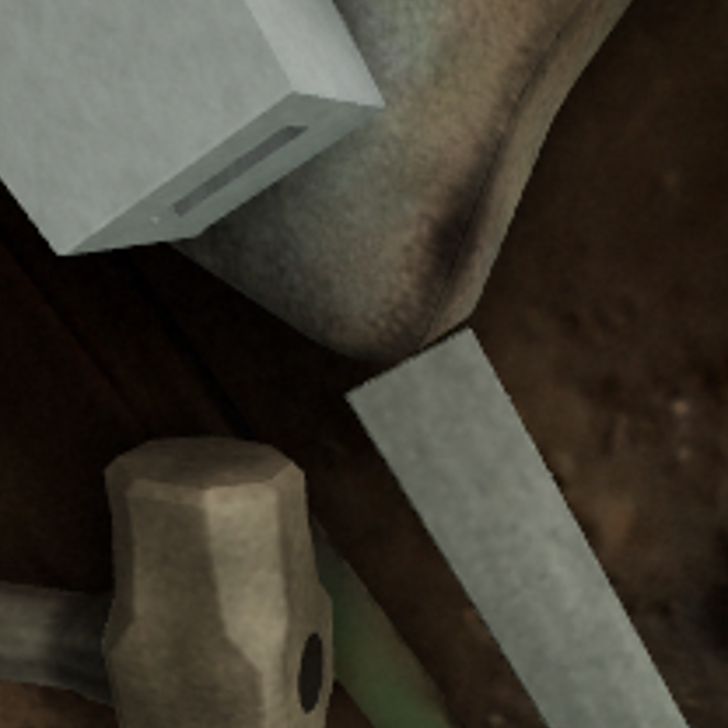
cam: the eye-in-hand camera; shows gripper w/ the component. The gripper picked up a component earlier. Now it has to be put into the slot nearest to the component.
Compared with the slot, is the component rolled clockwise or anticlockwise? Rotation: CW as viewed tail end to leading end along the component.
Clockwise
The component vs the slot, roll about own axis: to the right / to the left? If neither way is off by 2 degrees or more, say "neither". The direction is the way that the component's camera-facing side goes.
Right
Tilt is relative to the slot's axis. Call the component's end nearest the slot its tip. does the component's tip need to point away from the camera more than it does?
no
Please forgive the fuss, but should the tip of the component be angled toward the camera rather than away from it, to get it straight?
Yes
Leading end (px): (406, 360)
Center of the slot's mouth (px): (227, 175)
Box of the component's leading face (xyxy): [342, 325, 469, 396]
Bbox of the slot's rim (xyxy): [146, 125, 309, 222]
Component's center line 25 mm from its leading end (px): (481, 489)
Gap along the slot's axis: 35 mm
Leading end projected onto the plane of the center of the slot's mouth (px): (281, 143)
